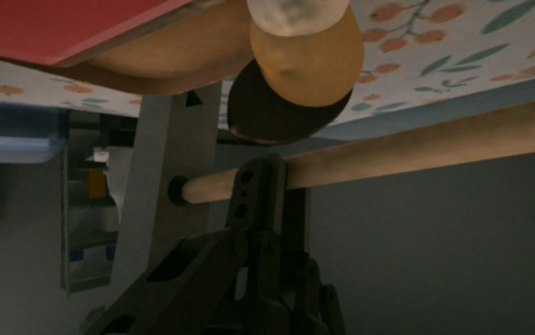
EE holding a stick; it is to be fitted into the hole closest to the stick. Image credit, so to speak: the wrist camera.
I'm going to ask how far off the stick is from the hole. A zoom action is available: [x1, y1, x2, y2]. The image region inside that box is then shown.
[150, 140, 250, 240]
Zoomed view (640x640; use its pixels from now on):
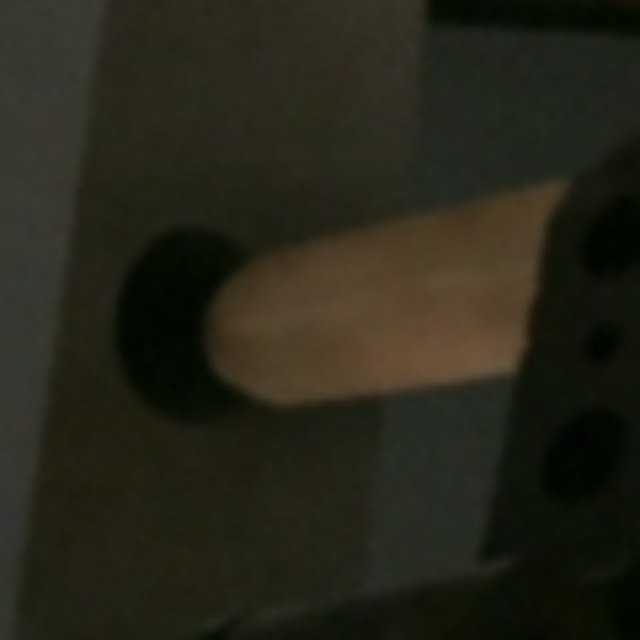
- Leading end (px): [246, 335]
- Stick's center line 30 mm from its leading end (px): [469, 291]
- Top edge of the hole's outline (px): [194, 226]
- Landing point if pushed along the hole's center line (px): [237, 336]
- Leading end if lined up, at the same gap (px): [207, 326]
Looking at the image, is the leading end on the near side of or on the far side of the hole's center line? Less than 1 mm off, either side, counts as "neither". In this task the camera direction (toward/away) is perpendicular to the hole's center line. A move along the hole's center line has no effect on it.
Far side
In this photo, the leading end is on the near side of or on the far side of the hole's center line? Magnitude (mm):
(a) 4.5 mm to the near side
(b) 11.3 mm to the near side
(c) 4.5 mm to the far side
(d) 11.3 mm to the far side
c
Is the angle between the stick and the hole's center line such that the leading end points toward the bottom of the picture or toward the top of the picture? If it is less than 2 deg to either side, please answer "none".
Down
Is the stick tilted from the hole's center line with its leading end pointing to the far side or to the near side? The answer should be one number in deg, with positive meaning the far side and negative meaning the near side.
1
